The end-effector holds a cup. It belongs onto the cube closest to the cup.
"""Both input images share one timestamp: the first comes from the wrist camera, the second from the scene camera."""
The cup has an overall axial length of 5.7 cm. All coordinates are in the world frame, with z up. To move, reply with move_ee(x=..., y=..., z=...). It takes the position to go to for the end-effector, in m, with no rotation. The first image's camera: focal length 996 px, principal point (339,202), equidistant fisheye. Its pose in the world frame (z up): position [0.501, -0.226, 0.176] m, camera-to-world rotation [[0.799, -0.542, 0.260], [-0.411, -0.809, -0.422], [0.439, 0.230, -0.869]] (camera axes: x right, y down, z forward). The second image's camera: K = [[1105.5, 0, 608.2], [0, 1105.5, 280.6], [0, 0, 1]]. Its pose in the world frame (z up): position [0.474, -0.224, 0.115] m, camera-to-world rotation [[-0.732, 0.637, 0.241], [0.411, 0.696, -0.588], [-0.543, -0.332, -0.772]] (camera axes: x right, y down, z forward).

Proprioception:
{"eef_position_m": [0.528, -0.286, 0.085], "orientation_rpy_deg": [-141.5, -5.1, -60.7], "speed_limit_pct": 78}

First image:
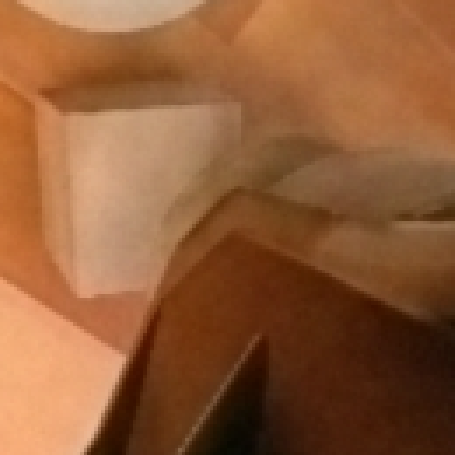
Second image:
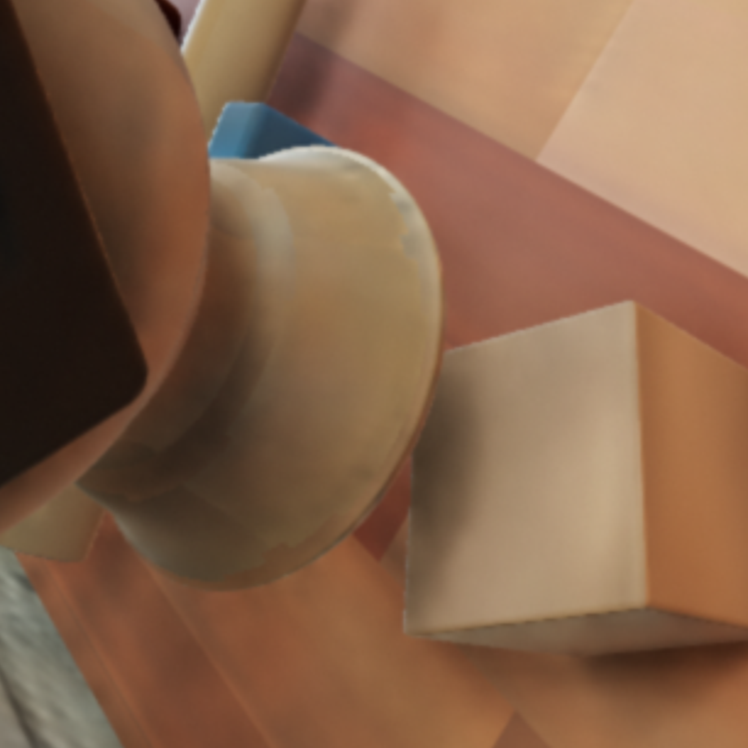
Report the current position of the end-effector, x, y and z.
[0.528, -0.286, 0.085]
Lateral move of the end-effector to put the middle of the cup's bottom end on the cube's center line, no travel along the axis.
move_ee(x=0.520, y=-0.273, z=0.085)
